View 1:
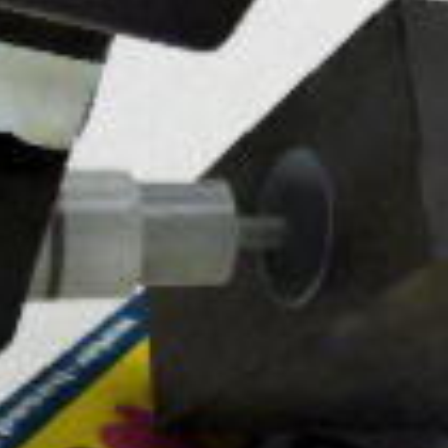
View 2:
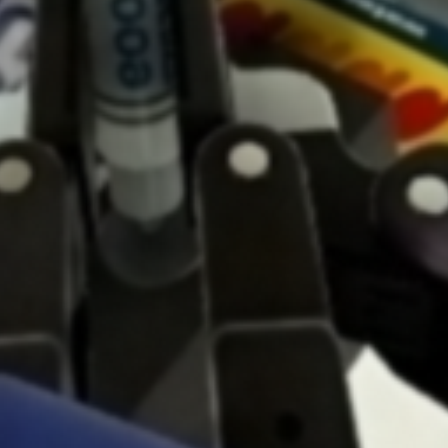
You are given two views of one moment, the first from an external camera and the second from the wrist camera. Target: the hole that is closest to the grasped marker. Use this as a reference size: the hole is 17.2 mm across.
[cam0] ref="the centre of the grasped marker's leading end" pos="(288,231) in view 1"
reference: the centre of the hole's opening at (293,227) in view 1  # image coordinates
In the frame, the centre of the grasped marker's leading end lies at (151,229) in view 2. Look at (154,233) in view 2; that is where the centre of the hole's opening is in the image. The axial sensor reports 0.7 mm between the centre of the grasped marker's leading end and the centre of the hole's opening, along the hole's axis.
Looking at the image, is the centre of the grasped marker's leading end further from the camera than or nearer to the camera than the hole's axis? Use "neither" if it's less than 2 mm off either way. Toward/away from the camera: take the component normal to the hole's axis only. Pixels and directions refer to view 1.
neither
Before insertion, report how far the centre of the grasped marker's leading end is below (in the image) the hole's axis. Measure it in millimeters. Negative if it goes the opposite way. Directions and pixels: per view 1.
1
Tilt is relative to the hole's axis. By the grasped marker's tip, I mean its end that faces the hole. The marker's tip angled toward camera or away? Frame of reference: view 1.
toward
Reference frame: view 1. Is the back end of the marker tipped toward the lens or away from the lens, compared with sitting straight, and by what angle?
Away from the lens, 9°
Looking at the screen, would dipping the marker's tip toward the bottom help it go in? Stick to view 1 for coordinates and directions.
Yes
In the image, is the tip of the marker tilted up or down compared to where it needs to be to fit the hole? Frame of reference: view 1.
up
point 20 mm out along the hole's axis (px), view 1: (130,215)
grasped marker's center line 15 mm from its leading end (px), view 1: (160,233)
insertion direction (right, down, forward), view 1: [0.85, 0.08, 0.52]
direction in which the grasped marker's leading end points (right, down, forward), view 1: [0.92, 0.00, 0.39]
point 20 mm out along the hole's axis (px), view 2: (130,149)
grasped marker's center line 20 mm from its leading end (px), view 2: (140,129)
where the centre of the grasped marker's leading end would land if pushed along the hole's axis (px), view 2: (151,231)
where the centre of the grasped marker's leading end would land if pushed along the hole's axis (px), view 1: (293,231)
